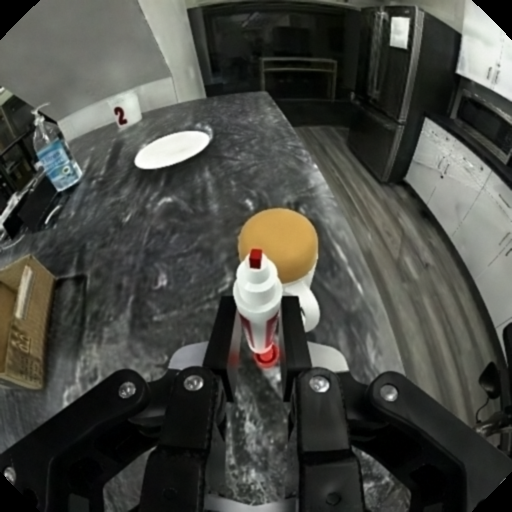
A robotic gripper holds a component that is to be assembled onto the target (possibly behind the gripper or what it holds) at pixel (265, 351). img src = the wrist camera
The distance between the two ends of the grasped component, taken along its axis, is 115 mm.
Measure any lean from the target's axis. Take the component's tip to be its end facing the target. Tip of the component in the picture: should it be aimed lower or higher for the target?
lower

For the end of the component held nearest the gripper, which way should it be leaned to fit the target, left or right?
left

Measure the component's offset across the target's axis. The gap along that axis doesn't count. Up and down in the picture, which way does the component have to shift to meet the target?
Down

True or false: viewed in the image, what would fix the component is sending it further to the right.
True
